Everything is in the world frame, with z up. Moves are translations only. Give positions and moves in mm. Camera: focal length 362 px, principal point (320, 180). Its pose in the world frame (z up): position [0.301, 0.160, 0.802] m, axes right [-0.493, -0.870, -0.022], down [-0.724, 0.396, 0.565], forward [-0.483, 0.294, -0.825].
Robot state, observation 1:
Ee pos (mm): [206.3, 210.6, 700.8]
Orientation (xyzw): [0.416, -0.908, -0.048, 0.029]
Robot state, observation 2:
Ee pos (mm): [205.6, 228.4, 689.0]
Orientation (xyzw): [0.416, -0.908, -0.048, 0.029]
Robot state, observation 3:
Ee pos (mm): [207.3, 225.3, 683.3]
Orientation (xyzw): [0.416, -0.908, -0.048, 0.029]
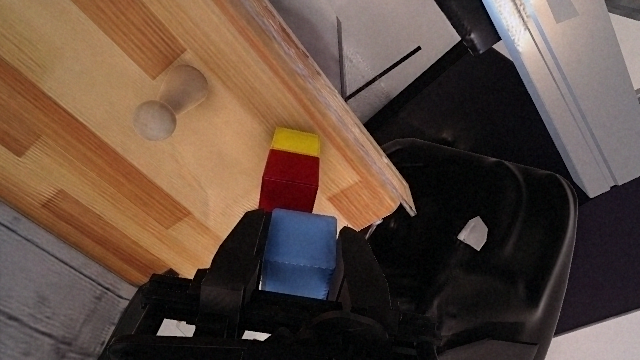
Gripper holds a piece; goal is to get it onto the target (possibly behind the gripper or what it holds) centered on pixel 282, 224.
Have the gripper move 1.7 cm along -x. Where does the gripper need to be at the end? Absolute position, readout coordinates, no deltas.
[190.3, 225.3, 683.3]

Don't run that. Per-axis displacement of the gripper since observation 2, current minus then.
[1.7, -3.1, -5.7]
